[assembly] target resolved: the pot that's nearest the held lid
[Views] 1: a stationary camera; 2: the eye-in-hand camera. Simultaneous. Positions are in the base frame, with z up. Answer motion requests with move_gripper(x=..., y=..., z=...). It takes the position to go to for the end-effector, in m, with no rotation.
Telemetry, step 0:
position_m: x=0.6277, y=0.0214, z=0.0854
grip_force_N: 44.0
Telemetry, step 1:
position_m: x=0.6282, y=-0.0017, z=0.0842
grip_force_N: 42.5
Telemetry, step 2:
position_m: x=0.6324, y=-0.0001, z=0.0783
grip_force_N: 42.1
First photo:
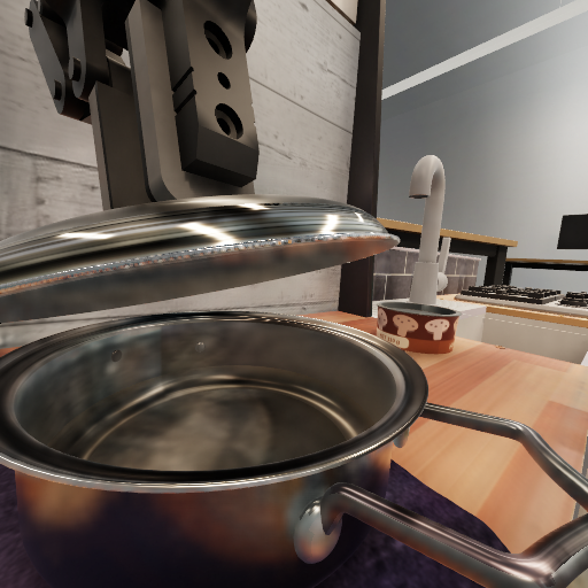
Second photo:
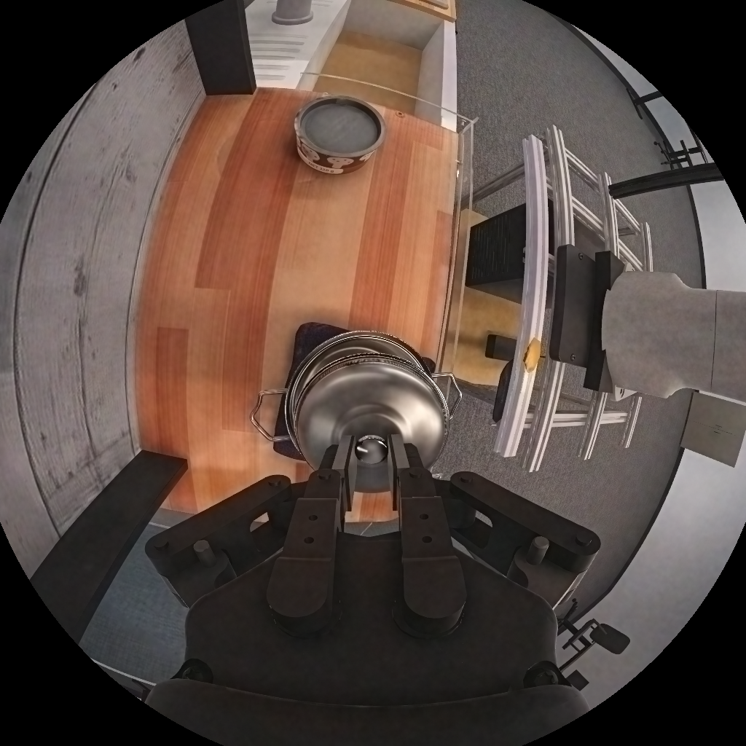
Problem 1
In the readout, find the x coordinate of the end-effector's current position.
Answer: 0.6324 m
